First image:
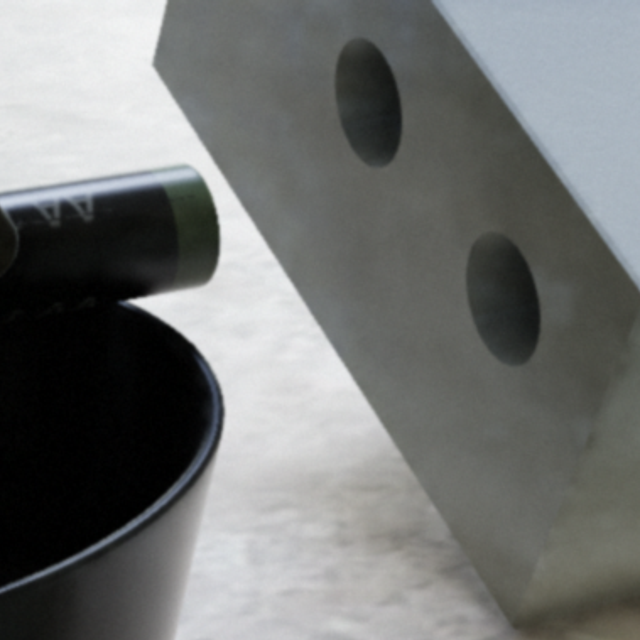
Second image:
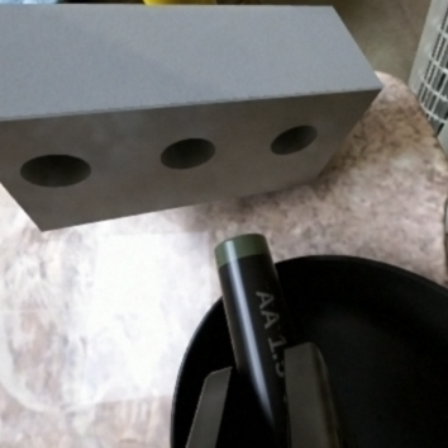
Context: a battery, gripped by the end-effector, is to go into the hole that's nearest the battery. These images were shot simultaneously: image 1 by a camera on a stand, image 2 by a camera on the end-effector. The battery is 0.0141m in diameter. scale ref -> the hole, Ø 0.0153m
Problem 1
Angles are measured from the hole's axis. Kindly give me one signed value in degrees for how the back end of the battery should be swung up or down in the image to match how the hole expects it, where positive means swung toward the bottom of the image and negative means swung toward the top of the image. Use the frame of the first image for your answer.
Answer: +2°

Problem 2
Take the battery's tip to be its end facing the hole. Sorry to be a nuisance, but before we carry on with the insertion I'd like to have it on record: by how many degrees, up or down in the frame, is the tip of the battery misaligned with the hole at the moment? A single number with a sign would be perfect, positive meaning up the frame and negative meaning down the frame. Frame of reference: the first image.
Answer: -2°

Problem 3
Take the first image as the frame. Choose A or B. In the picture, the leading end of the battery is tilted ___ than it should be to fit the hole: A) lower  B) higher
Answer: A

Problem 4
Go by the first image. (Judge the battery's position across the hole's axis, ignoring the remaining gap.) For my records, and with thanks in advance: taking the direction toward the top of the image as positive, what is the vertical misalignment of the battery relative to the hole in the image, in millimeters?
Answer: -9.6 mm

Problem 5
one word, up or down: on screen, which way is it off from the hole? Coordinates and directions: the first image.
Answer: down

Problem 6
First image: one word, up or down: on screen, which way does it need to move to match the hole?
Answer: up

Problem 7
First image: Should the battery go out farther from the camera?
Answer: Yes

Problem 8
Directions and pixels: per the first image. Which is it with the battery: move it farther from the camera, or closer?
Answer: Move it farther from the camera, 2.0 mm.

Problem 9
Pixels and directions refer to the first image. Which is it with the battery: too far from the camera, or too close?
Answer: Too close to the camera, 2.0 mm.
